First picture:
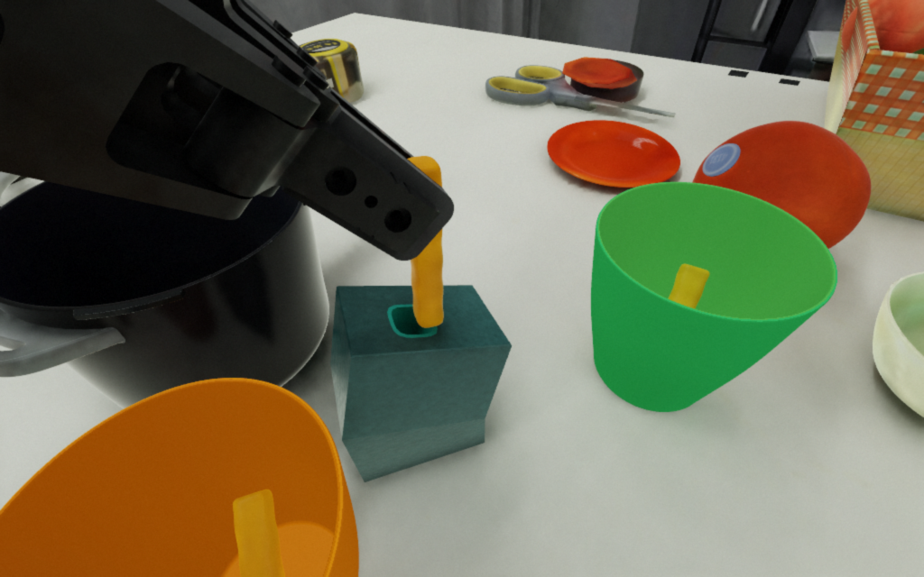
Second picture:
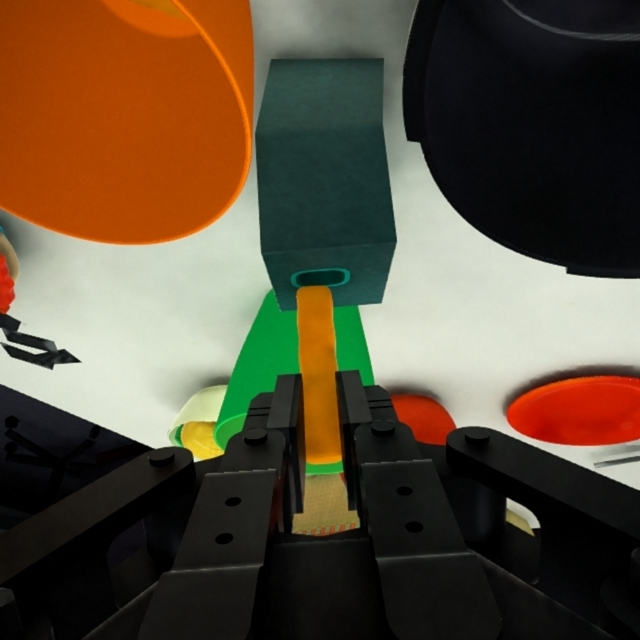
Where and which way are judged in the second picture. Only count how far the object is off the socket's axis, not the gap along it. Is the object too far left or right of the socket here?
left
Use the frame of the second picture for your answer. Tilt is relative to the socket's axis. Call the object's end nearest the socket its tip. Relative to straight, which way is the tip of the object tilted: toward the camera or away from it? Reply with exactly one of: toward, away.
away
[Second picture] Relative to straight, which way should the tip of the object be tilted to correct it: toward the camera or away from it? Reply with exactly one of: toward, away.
toward
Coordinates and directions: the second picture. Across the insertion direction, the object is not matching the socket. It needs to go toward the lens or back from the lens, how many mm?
Toward the lens, 4.8 mm.
